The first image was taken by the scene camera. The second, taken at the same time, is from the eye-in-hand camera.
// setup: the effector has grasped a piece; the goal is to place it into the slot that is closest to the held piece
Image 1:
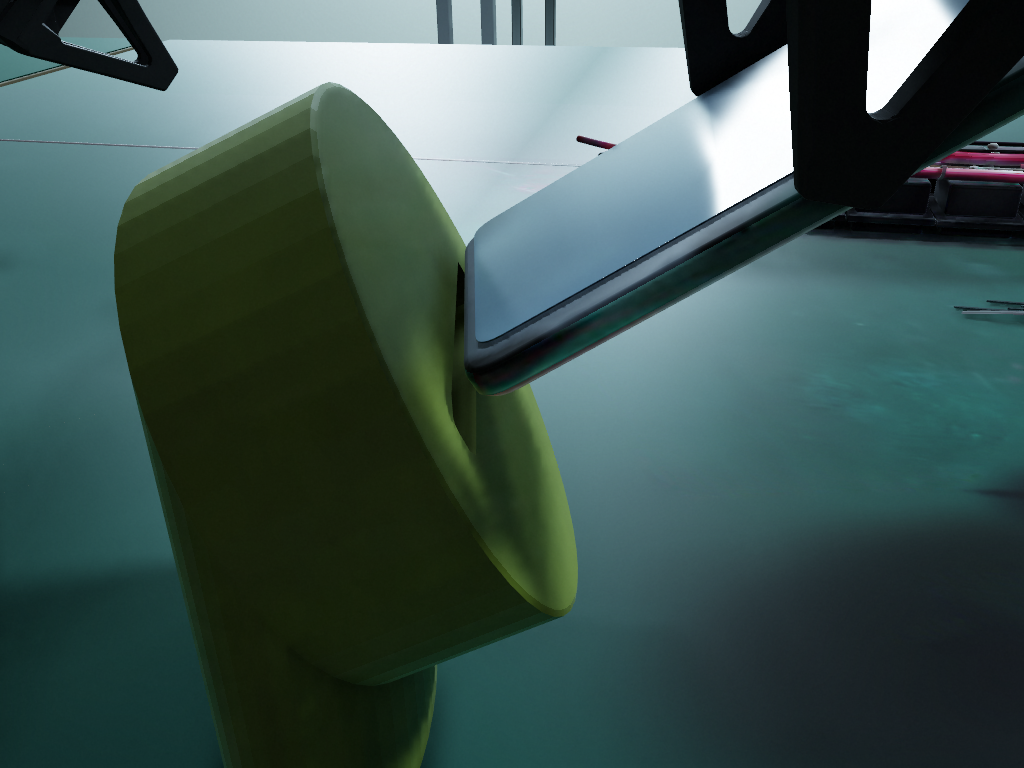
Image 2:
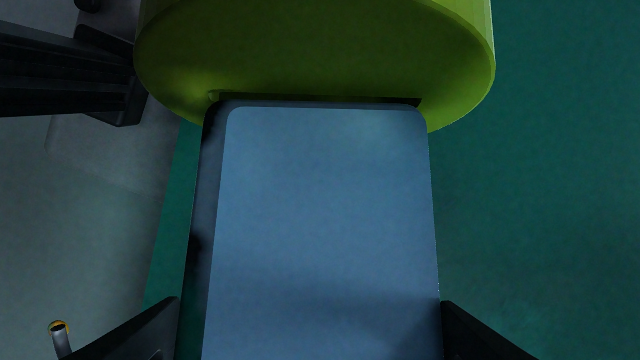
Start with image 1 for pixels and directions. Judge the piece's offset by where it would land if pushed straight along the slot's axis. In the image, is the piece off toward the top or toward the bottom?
Top
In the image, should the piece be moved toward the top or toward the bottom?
Bottom
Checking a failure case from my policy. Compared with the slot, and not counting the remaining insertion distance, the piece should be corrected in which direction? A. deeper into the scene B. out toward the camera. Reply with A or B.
A
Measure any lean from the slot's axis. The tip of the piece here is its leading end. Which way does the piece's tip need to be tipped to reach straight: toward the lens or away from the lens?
Toward the lens, by 2°.
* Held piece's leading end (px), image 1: [469, 312]
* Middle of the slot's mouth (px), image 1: [465, 345]
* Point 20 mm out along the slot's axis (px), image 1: [547, 308]
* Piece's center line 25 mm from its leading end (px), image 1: [568, 256]
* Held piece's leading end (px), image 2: [315, 104]
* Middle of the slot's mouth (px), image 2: [314, 100]
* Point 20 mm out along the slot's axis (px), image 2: [313, 151]
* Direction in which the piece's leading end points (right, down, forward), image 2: [0.02, -0.95, 0.31]
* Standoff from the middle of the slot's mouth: 4.3 mm
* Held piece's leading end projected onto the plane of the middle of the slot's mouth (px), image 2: [315, 93]
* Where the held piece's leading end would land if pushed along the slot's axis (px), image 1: [452, 320]
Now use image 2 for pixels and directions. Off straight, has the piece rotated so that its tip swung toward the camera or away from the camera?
Away from the camera
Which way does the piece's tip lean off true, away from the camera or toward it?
Away
